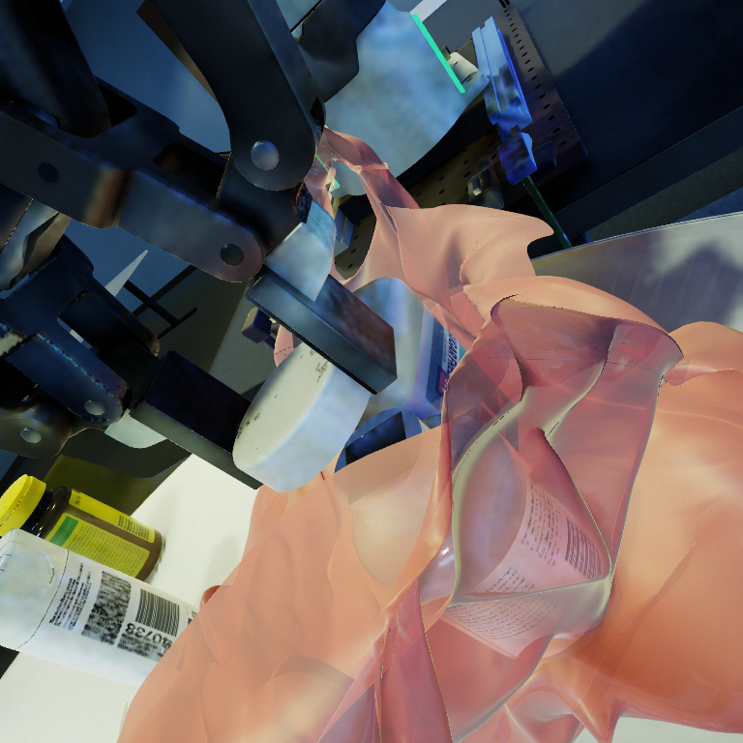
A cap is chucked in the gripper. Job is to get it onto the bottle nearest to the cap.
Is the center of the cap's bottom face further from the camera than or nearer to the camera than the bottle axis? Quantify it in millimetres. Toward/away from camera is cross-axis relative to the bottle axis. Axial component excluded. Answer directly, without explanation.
0 mm

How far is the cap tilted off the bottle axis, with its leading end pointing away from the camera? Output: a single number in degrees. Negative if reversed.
-7

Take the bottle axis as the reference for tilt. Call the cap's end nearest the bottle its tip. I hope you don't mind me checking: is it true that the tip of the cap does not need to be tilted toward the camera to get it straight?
Yes
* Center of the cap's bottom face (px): (318, 420)
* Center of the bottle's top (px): (375, 456)
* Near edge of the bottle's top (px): (406, 479)
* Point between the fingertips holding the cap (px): (327, 414)
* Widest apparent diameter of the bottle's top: 116 px
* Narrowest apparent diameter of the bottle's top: 70 px
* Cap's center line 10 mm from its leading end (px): (286, 398)
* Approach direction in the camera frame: [0.64, 0.57, 0.52]
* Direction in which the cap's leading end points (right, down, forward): [0.71, 0.57, 0.41]
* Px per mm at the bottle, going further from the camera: 2.2
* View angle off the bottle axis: 53°

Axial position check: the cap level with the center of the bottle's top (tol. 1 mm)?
No
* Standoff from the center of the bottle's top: 21 mm
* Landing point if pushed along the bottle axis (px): (372, 461)
